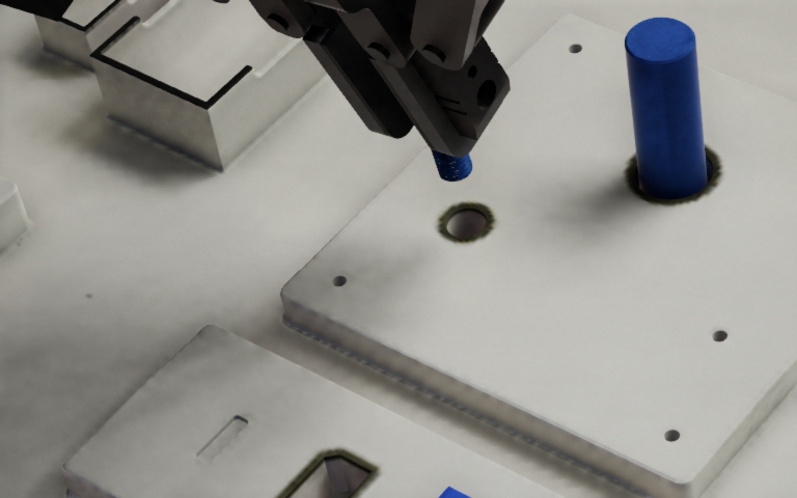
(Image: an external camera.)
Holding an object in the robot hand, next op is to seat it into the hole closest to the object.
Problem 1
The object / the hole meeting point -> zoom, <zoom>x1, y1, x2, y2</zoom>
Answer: <zoom>390, 110, 560, 280</zoom>
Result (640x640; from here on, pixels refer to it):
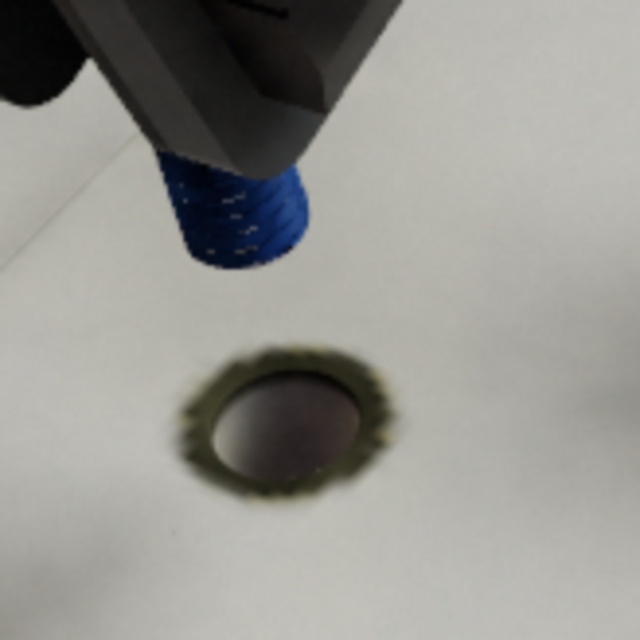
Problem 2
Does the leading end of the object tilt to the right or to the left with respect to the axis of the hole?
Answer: right
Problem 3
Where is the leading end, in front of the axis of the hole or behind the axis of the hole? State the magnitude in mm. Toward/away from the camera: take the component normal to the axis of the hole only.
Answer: in front, 2 mm
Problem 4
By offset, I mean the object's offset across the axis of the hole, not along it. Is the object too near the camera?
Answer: Yes
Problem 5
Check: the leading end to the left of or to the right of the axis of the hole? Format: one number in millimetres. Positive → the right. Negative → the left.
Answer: 0
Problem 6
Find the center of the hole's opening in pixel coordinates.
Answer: [284, 423]
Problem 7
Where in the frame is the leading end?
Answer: [248, 229]
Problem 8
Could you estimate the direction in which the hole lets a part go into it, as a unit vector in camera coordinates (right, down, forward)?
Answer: [0.13, 0.71, 0.69]
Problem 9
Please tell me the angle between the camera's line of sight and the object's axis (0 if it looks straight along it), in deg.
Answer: 48 degrees
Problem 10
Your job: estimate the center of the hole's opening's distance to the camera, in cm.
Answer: 71.1 cm
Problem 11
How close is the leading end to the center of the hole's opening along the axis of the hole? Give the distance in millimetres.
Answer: 18 mm
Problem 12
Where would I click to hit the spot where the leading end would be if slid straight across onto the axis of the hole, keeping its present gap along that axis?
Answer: [249, 209]
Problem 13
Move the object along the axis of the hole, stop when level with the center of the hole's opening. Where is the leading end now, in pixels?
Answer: [284, 443]
